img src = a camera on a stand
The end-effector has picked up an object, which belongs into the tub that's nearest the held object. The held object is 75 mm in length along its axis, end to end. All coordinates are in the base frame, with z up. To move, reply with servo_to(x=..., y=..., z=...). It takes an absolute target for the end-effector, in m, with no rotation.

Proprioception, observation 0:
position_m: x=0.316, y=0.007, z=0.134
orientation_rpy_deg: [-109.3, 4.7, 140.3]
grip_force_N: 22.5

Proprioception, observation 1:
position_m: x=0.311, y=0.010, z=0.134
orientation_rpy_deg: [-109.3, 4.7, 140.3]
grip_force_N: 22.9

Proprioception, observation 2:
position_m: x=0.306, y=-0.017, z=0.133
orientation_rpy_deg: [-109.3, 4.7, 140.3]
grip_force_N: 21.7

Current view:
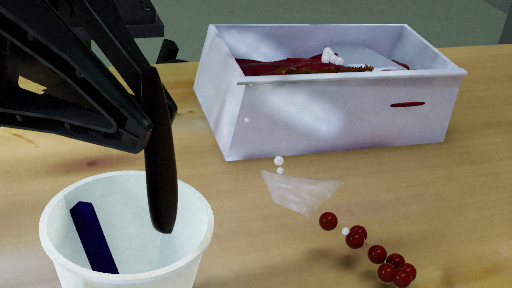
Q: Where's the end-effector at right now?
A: x=0.306, y=-0.017, z=0.133
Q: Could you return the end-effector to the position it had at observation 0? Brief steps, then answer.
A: Now at x=0.306, y=-0.017, z=0.133
Move by x=0.010, y=0.024, z=0.001
x: 0.306 + 0.010 = 0.316
y: -0.017 + 0.024 = 0.007
z: 0.133 + 0.001 = 0.134
Answer: servo_to(x=0.316, y=0.007, z=0.134)
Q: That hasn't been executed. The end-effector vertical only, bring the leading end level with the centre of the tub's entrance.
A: servo_to(x=0.306, y=-0.017, z=0.123)
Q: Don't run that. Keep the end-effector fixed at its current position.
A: servo_to(x=0.306, y=-0.017, z=0.133)
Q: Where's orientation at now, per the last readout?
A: [-109.3, 4.7, 140.3]
